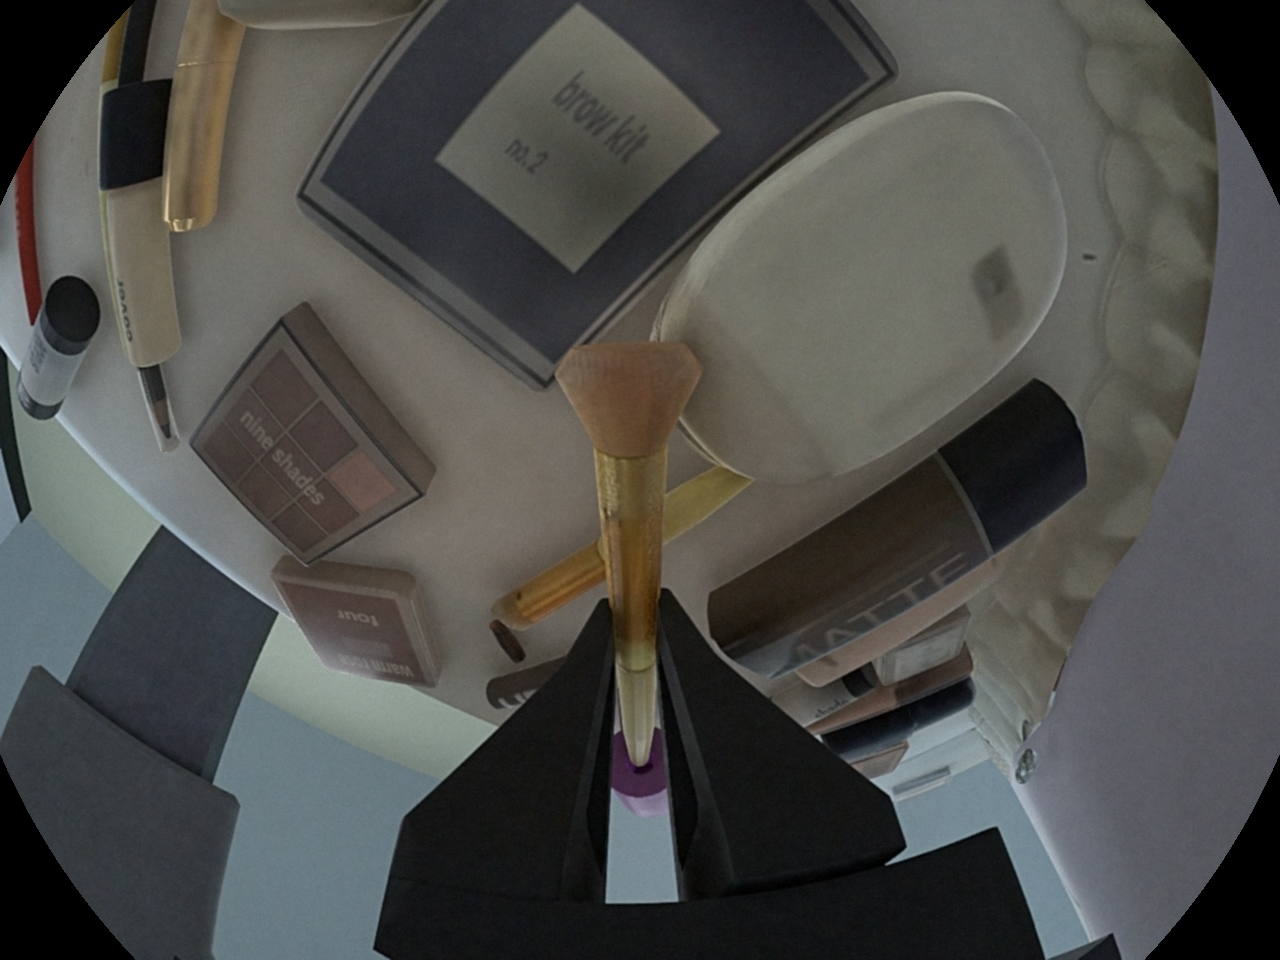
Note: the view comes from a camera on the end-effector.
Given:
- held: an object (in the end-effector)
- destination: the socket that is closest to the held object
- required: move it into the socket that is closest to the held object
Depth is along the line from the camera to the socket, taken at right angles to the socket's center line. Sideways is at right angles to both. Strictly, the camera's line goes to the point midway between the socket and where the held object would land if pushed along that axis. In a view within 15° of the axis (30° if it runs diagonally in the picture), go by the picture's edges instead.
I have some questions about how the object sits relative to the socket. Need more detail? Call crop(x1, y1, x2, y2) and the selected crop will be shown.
crop(600, 710, 700, 810)
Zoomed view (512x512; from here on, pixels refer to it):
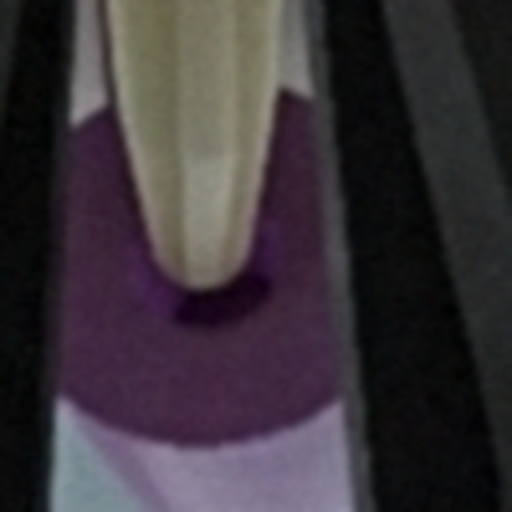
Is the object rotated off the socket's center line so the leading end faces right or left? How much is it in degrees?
6 degrees left
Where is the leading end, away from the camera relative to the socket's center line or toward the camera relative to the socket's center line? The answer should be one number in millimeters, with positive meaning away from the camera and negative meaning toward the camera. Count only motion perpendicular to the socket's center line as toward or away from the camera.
-0.1
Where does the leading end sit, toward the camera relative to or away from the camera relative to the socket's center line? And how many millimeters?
0.1 mm toward
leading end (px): (201, 250)
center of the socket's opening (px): (204, 255)
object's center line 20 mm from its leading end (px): (194, 156)
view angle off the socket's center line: 19 degrees
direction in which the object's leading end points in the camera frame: [0.03, 0.80, 0.59]
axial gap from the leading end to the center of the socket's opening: 1.8 mm
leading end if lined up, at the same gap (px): (201, 248)
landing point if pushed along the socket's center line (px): (204, 257)
